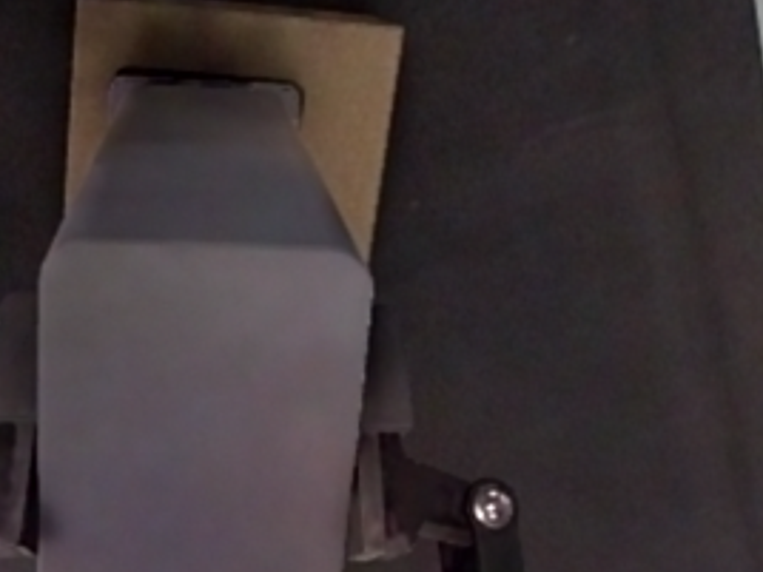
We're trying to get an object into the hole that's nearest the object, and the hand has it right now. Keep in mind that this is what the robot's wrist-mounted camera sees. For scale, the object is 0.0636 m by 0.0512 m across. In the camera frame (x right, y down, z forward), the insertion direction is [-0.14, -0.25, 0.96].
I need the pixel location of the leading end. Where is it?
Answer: (200, 192)

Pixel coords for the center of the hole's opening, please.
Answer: (201, 187)

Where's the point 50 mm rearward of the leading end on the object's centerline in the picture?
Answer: (200, 259)

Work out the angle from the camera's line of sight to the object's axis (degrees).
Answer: 17°

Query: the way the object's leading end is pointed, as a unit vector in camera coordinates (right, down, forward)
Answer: [-0.08, -0.22, 0.97]

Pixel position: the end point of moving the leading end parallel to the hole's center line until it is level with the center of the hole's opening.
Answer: (199, 188)

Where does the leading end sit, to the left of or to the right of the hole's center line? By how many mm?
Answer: left, 1 mm

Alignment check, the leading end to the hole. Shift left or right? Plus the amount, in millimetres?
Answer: right, 1 mm

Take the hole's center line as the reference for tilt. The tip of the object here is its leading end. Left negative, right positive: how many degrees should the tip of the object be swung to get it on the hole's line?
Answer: -3°

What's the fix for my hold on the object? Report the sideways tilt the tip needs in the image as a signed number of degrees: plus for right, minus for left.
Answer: -3°

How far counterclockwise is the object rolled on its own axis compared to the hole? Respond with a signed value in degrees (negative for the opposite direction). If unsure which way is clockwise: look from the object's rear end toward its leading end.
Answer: 3

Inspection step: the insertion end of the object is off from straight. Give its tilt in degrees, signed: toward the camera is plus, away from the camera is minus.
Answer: -2°

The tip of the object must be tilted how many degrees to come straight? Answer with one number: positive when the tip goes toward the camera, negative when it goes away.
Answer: +2°
